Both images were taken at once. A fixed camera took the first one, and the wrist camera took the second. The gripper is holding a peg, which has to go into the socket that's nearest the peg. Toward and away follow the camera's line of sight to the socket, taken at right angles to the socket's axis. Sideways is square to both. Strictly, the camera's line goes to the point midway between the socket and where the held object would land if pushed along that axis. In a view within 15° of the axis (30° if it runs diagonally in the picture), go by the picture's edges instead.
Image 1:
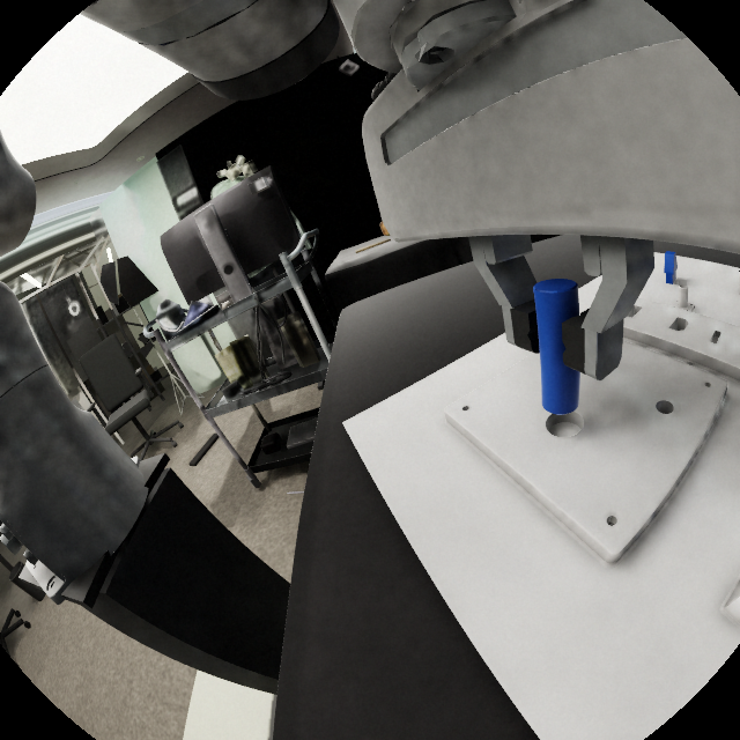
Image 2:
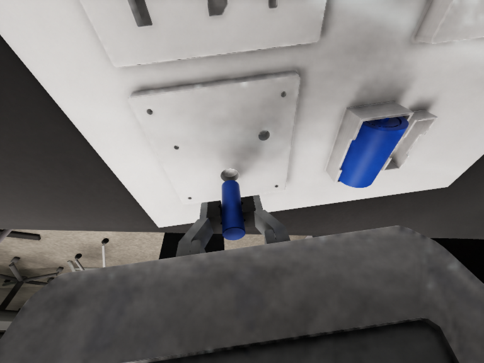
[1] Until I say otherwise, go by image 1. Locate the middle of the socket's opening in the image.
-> [564, 422]
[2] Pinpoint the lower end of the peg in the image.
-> [560, 403]
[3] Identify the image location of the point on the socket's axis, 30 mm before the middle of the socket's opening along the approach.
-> [563, 363]
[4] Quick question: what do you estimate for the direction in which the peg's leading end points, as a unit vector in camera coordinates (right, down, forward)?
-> [0.30, 0.86, 0.41]
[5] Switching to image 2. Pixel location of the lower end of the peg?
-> [230, 186]
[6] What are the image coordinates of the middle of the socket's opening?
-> [229, 175]
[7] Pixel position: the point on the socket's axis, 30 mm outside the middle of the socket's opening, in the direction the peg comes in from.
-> [232, 200]
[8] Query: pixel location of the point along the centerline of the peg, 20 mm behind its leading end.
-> [231, 203]
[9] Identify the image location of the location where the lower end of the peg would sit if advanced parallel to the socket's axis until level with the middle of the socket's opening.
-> [229, 177]
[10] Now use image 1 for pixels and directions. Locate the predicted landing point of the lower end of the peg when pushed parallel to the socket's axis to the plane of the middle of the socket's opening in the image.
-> [560, 424]
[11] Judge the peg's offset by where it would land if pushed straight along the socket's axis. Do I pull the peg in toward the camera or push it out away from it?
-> Push it out away from the camera, 1.2 mm.
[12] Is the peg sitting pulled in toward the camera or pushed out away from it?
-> Pulled in toward the camera, 1.2 mm.
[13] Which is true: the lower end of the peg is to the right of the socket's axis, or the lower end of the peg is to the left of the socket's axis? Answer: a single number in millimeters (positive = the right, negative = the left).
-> -1.8
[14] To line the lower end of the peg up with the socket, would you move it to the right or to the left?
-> Right
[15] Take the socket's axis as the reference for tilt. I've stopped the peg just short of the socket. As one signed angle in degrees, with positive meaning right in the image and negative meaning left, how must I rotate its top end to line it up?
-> -2.6°
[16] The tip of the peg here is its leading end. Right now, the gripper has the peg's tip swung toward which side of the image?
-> Left
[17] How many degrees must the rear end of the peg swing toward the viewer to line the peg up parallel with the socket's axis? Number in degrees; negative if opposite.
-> 3.1
